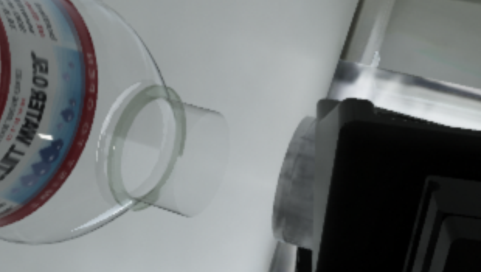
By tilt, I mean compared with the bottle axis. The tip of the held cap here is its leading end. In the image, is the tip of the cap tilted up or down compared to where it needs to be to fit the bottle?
down

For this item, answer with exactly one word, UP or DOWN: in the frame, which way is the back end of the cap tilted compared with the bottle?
UP

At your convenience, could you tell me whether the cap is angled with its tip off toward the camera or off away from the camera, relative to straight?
Toward

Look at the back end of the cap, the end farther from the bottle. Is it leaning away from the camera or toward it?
Away

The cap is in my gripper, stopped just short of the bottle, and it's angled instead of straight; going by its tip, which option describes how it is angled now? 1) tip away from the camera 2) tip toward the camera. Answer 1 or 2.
2

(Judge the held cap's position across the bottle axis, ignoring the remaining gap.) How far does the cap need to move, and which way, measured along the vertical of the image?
2.8 mm toward the bottom

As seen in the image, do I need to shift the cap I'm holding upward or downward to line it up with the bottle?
downward

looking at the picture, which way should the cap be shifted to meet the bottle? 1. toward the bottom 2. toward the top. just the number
1

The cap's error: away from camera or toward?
Away from the camera.

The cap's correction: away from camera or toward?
Toward the camera.

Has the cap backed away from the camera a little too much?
Yes
